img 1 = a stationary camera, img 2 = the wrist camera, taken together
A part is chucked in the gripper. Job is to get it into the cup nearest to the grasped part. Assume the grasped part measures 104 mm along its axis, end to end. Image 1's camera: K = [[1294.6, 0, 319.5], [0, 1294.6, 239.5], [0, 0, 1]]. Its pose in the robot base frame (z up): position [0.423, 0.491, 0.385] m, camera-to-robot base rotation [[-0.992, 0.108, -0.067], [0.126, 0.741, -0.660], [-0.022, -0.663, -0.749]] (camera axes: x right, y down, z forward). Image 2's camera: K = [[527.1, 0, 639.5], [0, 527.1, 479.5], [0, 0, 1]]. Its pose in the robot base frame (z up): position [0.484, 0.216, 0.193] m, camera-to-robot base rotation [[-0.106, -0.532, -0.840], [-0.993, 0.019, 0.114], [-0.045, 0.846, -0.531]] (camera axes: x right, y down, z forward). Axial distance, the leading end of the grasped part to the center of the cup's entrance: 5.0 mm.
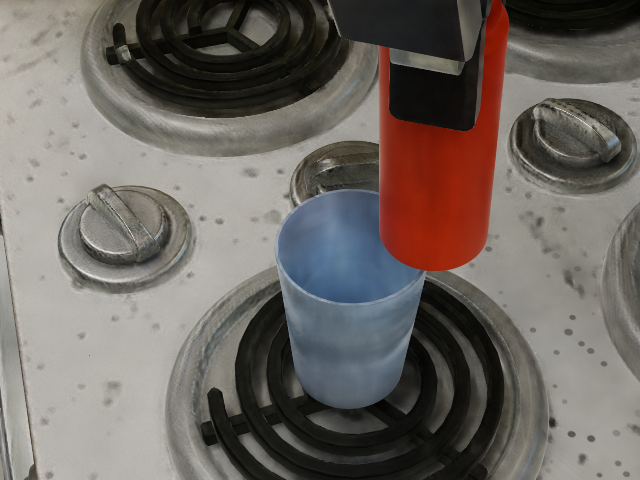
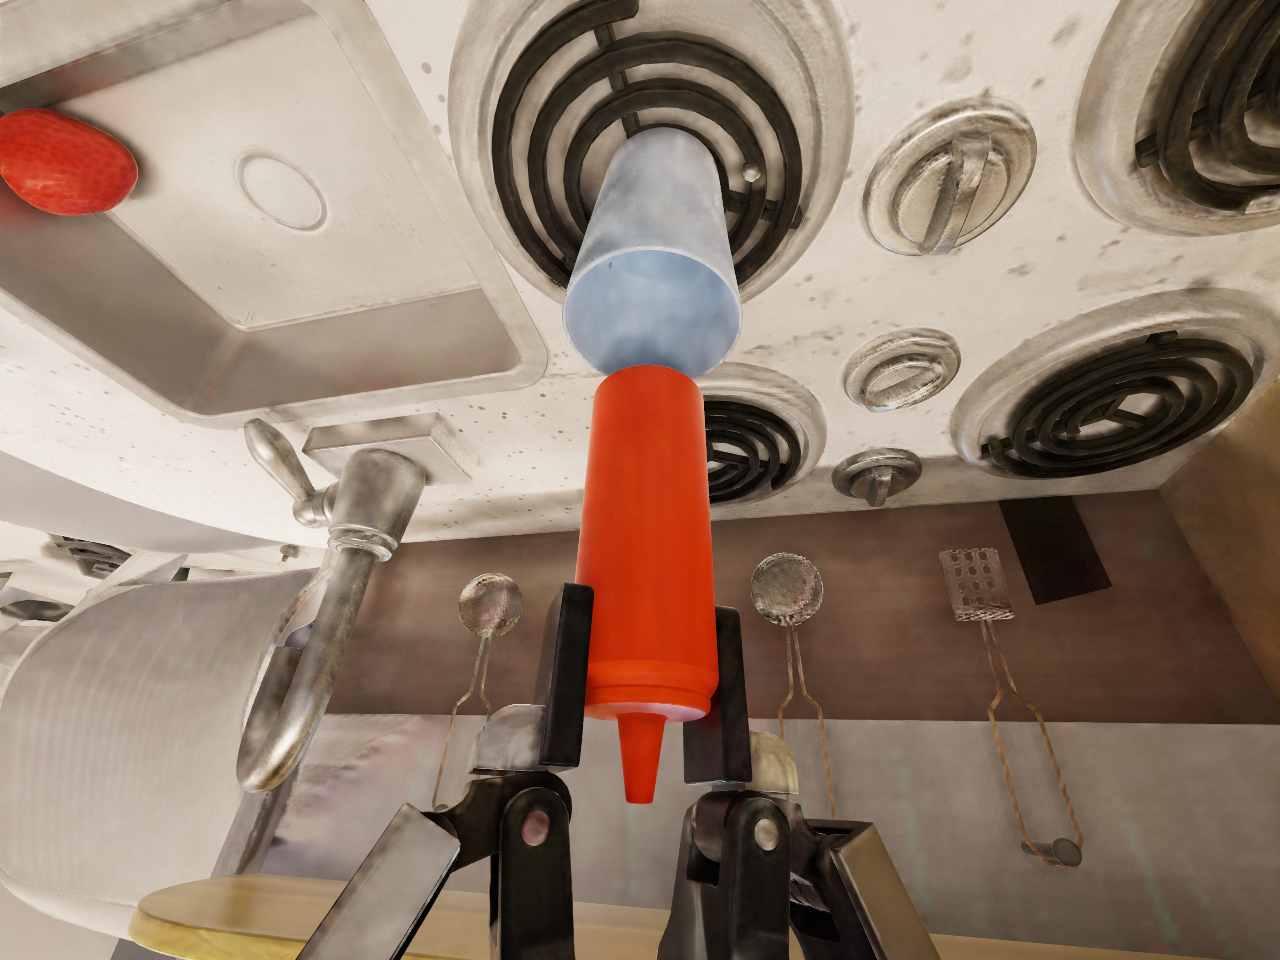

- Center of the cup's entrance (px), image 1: (352, 245)
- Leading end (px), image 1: (433, 233)
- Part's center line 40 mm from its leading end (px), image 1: (438, 137)
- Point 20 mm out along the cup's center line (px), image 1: (352, 201)
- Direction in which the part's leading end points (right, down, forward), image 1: [0.03, 0.68, 0.74]
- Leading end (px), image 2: (648, 401)
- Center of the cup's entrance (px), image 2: (651, 326)
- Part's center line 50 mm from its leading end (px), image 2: (645, 552)
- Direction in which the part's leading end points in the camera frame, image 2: [0.03, -0.84, 0.54]
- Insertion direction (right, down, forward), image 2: [0.04, -0.85, 0.53]
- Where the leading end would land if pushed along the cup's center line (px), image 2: (649, 388)
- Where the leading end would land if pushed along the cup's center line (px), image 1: (432, 244)
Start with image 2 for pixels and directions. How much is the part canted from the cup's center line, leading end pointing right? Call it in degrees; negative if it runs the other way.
-1.1
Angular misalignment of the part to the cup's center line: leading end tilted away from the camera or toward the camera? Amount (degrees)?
Away, 0.5 degrees
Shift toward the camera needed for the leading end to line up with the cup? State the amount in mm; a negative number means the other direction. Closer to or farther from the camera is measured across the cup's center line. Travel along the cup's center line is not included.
+25
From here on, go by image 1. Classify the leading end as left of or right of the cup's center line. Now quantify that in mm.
Right, 25 mm
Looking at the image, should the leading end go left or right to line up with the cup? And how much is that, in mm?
Left, 25 mm
